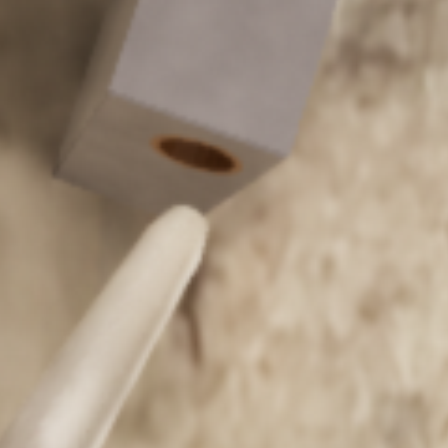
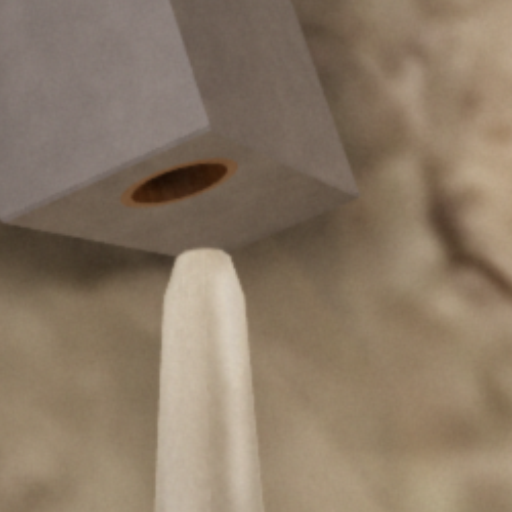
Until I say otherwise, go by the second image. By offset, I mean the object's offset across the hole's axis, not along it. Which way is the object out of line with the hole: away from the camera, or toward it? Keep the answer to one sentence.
It is out of line toward the camera.
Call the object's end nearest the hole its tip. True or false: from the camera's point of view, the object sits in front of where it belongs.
True
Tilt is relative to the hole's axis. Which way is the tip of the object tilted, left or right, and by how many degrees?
Right, 16 degrees
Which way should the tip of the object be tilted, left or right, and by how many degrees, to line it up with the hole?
Left, 16 degrees
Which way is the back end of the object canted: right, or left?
It's canted left.
